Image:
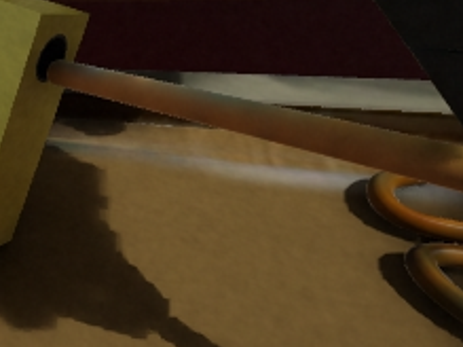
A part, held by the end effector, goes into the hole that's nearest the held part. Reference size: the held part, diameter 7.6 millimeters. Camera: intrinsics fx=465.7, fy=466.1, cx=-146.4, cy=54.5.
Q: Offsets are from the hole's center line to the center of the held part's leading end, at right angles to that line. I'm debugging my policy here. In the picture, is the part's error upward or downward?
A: Downward

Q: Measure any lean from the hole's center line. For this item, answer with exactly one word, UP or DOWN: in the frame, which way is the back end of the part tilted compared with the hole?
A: UP
